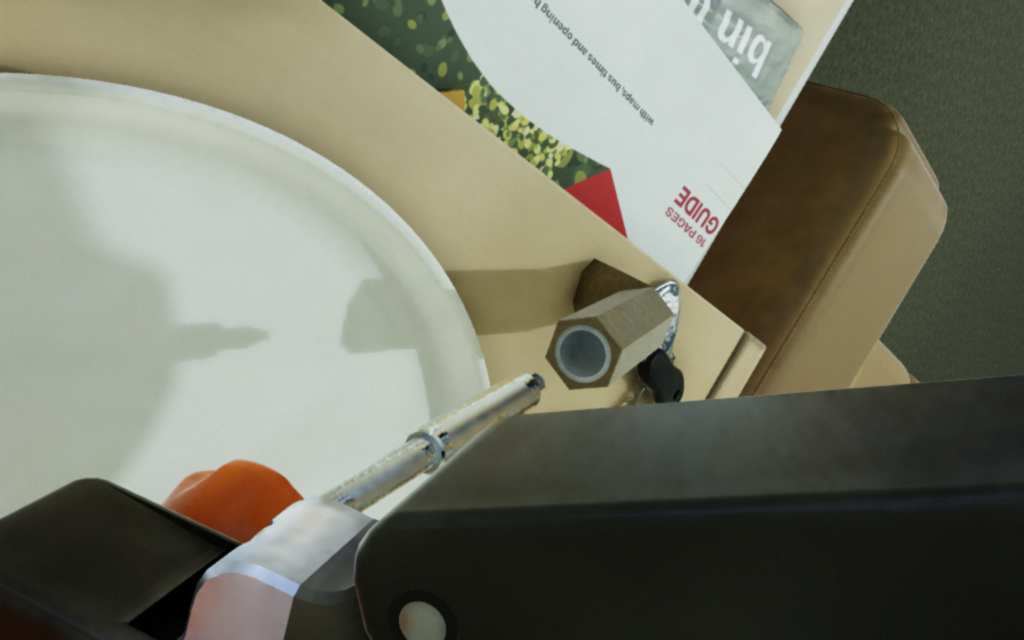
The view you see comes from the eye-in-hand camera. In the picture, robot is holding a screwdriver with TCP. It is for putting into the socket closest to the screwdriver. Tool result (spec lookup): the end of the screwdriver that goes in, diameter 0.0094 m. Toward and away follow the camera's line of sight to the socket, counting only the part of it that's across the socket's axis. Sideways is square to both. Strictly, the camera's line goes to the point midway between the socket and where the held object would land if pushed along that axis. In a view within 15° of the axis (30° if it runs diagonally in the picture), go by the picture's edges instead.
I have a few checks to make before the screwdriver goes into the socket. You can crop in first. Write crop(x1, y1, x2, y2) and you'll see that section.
crop(460, 260, 640, 440)
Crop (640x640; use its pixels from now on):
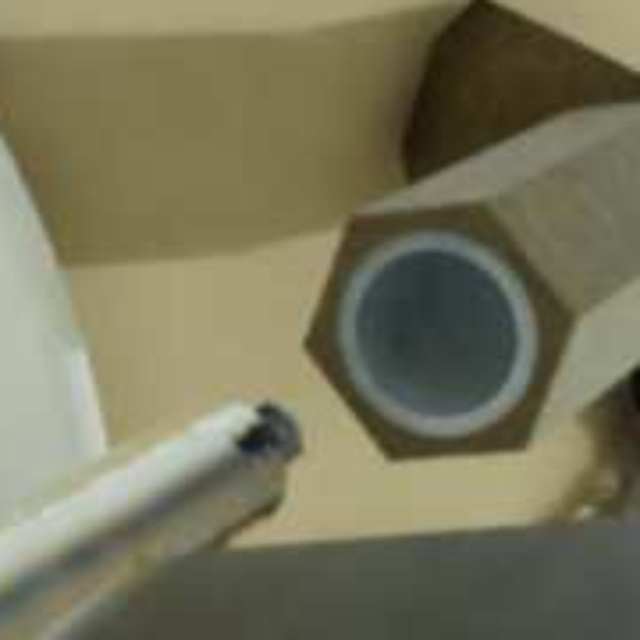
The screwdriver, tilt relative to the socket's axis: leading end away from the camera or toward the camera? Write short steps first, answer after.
If it were straight, the screwdriver would be seen about 25° from end-on
It's seen about 28° from end-on
Its back end leans 28 - 25 = 3° away from the camera, so its leading end points toward the camera
Answer: toward
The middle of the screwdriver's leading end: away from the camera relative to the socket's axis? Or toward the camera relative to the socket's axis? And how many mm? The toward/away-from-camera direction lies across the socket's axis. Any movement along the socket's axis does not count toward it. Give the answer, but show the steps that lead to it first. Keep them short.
Leading end at (292, 425), socket at (435, 334)
Gap along the axis ≈ 19.2 mm
Pushed straight in, it lands at (384, 368)
Its miss has a component of 61.4 px away from the camera
Scale that way ≈ 12.18 px/mm
Offset = 61.4 / 12.18 = 5.0 mm
Answer: away, 5.0 mm
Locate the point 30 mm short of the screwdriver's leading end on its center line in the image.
(99, 543)
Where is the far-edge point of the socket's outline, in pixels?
(368, 375)
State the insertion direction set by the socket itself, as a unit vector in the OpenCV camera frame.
[0.40, -0.16, 0.90]
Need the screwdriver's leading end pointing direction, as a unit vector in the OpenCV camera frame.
[0.43, -0.19, 0.88]
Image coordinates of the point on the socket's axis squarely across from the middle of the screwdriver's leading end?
(346, 388)
